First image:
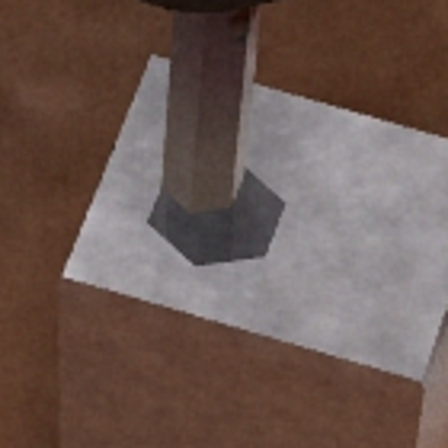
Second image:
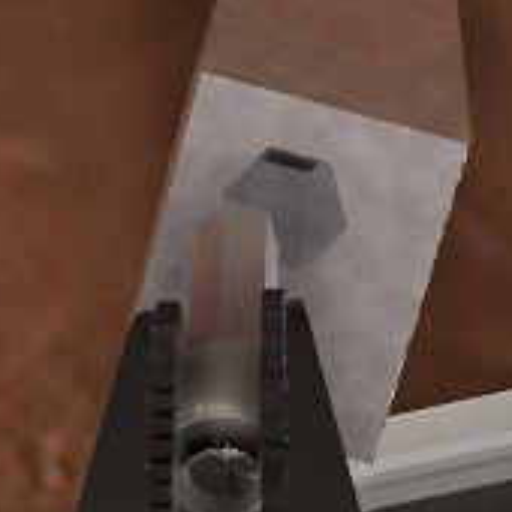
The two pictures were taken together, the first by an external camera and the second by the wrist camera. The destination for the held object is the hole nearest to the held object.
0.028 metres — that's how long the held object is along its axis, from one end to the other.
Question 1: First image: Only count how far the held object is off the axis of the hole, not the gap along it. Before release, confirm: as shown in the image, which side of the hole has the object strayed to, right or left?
Left
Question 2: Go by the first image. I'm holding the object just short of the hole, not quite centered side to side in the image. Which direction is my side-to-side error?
Leftward.
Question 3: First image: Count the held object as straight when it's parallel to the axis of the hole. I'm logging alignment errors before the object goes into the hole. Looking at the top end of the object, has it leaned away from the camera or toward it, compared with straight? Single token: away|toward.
away
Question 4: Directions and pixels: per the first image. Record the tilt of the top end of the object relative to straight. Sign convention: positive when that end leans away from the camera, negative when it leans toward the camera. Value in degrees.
2°
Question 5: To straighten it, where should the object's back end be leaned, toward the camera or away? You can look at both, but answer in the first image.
It should be leaned toward the camera.
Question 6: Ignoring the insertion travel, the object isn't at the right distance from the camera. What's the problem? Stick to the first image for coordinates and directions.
It's too close to the camera.
